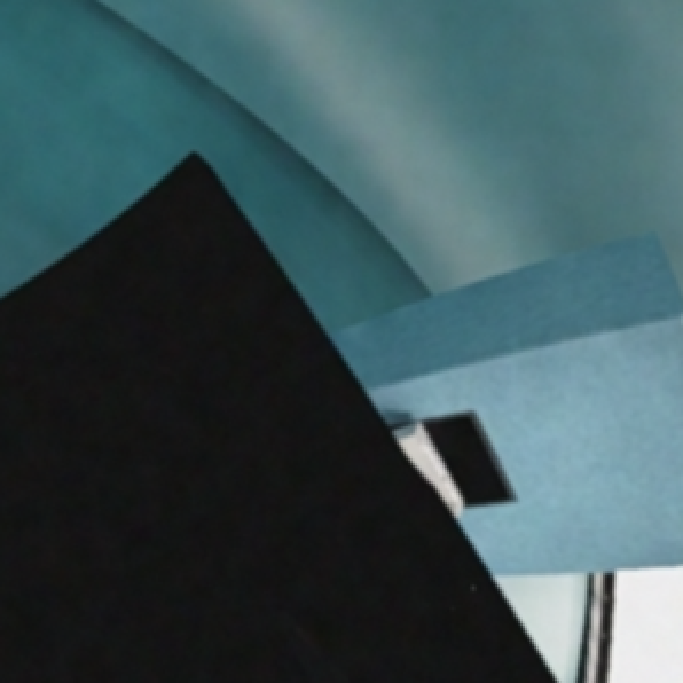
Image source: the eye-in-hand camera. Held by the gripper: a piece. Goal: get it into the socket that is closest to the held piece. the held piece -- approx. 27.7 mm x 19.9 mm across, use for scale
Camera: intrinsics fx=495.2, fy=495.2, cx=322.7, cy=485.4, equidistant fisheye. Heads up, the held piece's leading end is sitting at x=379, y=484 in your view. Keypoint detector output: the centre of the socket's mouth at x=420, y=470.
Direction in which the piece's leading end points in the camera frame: [0.33, -0.57, 0.75]
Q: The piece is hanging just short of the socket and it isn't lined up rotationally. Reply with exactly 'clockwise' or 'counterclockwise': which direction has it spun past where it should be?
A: counterclockwise
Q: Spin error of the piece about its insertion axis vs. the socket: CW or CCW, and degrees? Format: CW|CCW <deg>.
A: CCW 4
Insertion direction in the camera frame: [0.39, -0.73, 0.56]
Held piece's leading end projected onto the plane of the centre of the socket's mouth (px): x=389, y=461
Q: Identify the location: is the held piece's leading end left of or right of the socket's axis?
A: Left
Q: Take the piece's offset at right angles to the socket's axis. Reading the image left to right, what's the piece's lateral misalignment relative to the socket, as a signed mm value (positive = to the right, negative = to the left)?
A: -6 mm
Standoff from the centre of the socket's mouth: 6 mm
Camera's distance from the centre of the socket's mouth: 9.9 cm
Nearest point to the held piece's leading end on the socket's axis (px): x=411, y=494
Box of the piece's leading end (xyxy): [297, 418, 465, 538]
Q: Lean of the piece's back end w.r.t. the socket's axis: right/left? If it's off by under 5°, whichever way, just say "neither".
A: neither
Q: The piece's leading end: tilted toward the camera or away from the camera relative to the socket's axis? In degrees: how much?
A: 15° away
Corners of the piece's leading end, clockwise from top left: x=297, y=466, x=417, y=418, x=465, y=503, x=348, y=538
